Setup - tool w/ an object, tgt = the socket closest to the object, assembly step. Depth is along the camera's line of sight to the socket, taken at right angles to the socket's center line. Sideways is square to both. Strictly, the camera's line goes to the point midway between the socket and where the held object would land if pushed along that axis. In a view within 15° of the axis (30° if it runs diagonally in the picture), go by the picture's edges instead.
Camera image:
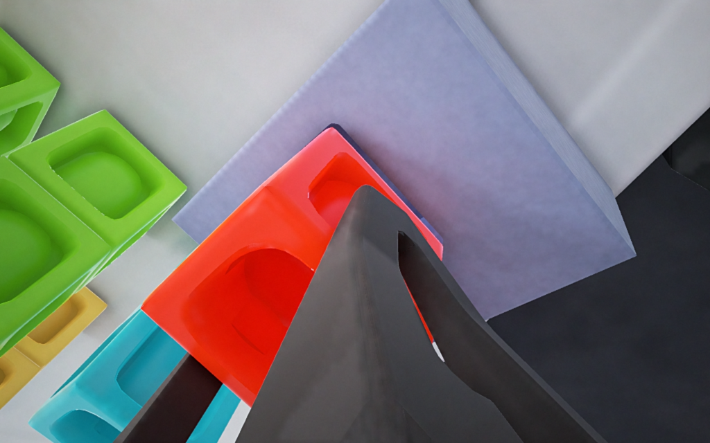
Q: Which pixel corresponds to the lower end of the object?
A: [334, 233]
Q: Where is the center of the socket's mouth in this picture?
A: [336, 224]
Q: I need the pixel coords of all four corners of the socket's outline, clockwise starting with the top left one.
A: [236, 207], [334, 119], [446, 242], [337, 304]
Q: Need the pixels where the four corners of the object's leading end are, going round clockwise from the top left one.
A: [231, 221], [333, 123], [446, 246], [334, 322]
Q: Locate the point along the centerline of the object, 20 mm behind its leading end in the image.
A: [312, 269]
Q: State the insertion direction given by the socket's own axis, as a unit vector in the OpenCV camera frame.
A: [0.27, -0.53, 0.80]
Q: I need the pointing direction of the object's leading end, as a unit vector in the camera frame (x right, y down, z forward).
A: [0.22, -0.42, 0.88]
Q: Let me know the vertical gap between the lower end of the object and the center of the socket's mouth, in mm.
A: 7 mm
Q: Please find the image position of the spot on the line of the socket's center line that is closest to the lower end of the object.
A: [328, 237]
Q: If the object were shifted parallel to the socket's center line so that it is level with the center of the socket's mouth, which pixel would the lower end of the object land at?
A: [341, 220]
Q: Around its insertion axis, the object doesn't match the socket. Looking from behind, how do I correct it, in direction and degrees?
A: Clockwise by 2°
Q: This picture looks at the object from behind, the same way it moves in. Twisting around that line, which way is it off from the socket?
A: Counterclockwise.
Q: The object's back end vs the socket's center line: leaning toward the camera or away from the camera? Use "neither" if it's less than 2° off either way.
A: Toward
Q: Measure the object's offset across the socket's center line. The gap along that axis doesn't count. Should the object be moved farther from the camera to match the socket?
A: Yes
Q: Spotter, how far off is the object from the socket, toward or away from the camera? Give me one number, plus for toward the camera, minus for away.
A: +2 mm
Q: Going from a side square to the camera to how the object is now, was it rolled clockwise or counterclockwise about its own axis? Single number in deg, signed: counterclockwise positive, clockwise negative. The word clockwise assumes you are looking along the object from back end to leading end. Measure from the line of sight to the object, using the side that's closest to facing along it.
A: -17
